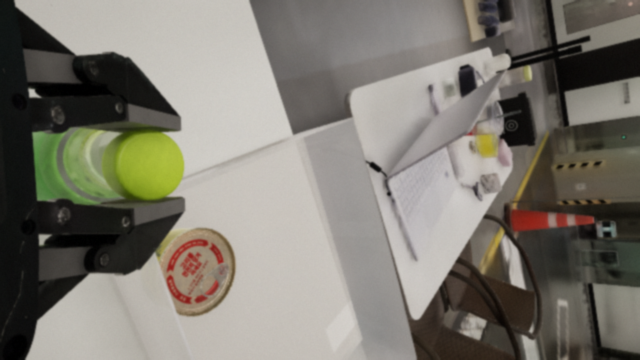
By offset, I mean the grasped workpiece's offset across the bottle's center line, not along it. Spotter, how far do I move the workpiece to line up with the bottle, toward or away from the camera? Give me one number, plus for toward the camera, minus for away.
-3.6 mm

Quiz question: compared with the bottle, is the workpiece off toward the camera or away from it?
Toward it

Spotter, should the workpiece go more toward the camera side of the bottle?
No

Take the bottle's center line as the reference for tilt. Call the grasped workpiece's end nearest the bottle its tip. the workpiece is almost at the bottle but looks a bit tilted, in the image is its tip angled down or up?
its tip is angled up.

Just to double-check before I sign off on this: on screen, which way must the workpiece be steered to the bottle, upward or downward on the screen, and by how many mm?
Upward, 6.4 mm

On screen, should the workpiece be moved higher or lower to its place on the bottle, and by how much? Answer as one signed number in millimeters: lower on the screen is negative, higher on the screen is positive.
+6.4 mm
